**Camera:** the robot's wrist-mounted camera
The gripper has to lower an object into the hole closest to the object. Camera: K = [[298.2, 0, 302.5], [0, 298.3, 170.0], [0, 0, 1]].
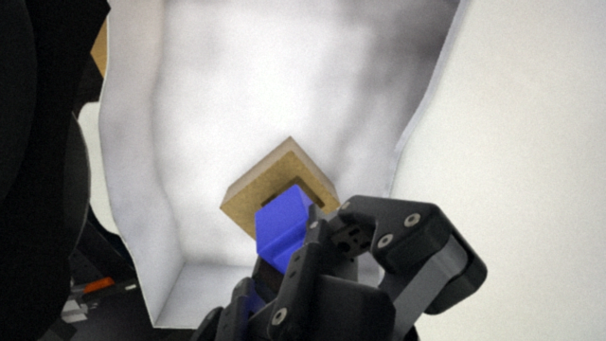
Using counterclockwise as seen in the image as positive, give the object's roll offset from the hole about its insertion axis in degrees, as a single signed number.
-4
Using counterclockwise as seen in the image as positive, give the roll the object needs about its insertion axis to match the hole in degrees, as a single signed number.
4
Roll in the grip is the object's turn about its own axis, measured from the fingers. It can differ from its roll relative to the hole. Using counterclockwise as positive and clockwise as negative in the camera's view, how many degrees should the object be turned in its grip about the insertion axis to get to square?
+4°
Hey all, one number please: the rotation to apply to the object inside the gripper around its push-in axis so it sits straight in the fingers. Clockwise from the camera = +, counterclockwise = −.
-4°
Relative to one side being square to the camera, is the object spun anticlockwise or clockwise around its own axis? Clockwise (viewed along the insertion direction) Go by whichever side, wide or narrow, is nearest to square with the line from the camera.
anticlockwise
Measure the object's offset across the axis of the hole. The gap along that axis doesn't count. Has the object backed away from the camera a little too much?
No
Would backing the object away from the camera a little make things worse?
No
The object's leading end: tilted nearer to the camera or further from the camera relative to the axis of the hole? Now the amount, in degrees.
5° nearer
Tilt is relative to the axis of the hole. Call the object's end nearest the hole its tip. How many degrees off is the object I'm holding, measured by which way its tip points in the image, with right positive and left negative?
-7°
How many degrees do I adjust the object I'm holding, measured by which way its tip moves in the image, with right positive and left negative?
7°
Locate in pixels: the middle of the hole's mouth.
[293, 204]
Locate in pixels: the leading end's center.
[288, 212]
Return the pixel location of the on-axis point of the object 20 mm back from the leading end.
[292, 230]
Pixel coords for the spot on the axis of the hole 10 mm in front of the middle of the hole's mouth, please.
[293, 211]
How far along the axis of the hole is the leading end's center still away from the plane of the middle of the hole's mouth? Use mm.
15.3 mm
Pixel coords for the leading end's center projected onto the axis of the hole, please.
[293, 215]
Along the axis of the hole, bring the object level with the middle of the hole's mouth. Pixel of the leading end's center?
[288, 201]
